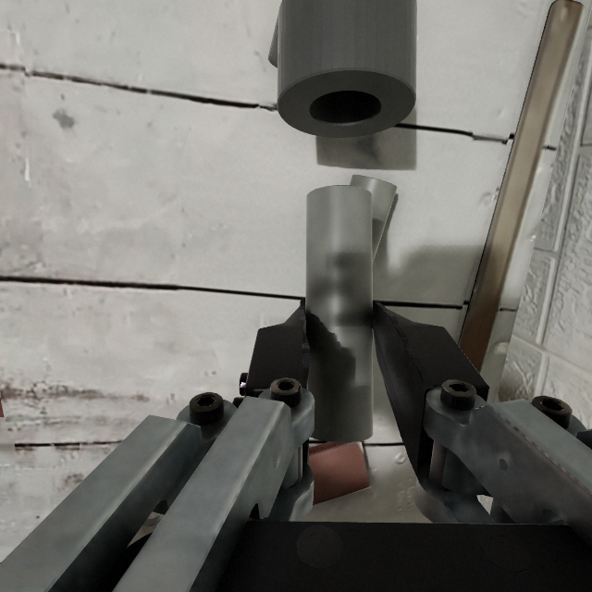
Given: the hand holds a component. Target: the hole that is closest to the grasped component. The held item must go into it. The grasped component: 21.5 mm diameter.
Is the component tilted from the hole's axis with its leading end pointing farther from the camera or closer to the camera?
farther

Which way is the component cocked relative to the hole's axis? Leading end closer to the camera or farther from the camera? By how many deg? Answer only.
farther, 3°

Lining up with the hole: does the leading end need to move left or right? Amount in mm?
right, 1.7 mm

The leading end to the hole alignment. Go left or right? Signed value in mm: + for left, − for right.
-1.7

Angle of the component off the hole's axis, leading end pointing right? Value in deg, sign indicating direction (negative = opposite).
-1

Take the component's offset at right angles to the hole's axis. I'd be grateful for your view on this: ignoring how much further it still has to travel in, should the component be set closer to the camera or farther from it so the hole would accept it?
closer

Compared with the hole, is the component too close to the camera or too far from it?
Too far
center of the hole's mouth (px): [345, 109]
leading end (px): [338, 195]
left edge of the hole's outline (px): [309, 111]
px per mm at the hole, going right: 3.1
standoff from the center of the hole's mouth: 27.8 mm
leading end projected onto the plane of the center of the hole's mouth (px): [339, 112]
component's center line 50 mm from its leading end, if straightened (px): [336, 346]
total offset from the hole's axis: 2.6 mm
